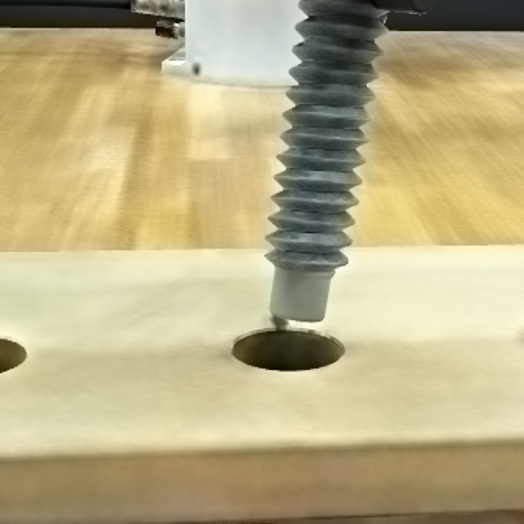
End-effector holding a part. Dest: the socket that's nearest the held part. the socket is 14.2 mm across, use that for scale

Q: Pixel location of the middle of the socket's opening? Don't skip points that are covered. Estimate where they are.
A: (287, 348)
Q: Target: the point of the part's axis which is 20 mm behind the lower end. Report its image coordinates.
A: (321, 154)
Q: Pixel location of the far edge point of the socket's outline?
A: (287, 328)
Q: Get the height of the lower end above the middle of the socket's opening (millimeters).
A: 3.7
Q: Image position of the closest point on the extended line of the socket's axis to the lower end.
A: (287, 321)
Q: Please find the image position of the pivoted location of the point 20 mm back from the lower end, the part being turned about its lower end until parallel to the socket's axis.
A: (299, 156)
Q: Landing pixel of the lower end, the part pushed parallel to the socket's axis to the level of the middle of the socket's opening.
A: (295, 344)
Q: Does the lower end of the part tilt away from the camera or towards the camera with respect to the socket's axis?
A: towards
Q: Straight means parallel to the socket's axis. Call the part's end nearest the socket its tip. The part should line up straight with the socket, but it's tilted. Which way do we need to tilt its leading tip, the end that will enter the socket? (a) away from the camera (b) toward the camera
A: a
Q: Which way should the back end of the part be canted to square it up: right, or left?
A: It should be canted left.
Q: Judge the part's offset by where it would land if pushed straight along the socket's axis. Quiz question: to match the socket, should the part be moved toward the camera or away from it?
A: Toward it
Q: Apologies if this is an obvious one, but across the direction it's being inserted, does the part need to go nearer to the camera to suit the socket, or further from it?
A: nearer
